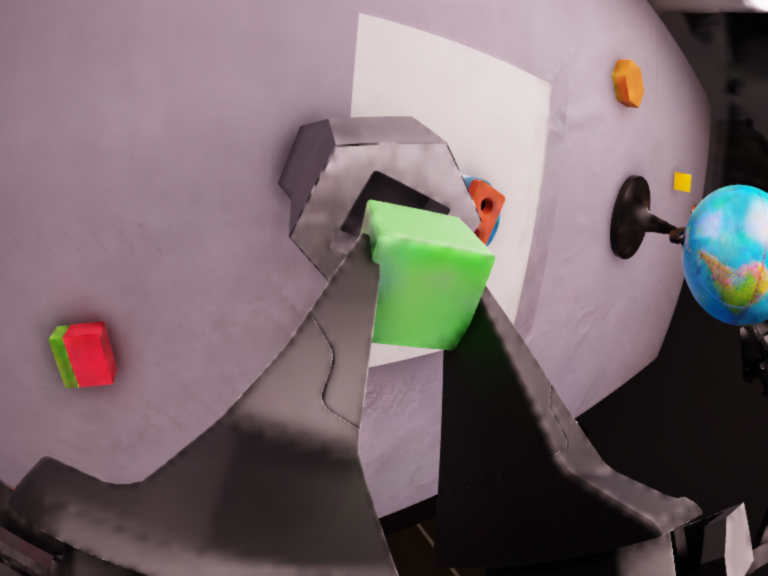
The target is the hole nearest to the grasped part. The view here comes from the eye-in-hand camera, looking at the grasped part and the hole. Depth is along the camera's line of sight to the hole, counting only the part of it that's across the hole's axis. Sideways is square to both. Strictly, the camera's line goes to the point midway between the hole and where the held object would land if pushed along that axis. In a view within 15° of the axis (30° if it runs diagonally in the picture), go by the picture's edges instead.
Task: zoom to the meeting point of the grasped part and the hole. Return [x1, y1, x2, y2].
[260, 60, 540, 340]
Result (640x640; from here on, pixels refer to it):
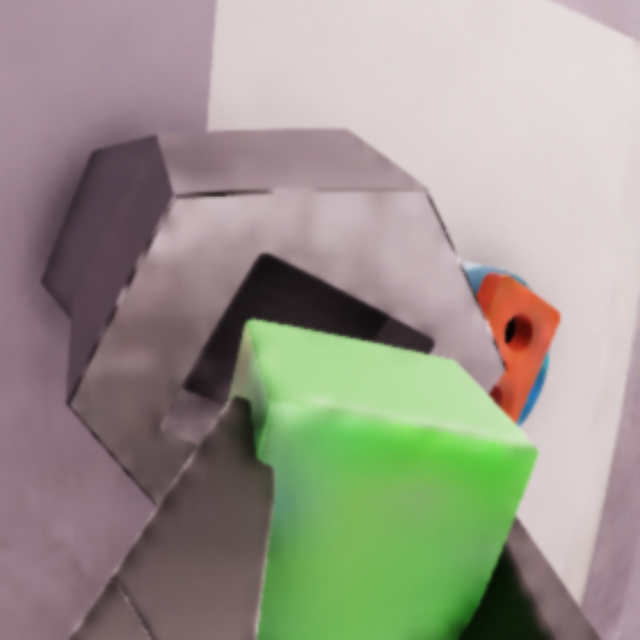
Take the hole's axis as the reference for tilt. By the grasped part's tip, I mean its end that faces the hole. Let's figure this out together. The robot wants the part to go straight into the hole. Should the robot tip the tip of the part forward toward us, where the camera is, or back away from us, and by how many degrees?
Forward toward us, 9.8 degrees.
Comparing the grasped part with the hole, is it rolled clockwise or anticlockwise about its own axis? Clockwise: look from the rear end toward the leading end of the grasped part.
Anticlockwise
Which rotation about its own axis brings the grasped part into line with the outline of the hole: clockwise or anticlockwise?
Clockwise
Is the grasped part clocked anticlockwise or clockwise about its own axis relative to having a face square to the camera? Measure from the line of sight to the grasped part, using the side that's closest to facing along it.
Clockwise
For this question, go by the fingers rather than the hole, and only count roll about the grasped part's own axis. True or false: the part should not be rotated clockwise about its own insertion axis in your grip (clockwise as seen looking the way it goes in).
False
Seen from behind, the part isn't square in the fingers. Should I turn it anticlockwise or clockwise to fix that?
clockwise
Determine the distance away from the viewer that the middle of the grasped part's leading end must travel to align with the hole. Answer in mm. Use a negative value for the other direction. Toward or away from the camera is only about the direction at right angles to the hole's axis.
0
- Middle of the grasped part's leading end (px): (328, 438)
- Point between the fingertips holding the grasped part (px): (336, 476)
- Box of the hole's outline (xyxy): [157, 249, 438, 495]
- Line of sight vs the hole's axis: 31.5°
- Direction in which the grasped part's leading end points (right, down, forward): [-0.12, -0.49, 0.86]
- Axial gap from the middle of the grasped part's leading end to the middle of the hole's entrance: 15 mm
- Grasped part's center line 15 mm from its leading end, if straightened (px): (359, 509)
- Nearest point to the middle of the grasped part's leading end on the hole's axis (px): (323, 440)
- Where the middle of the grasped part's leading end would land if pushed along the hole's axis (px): (302, 381)
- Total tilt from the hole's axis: 9.8°
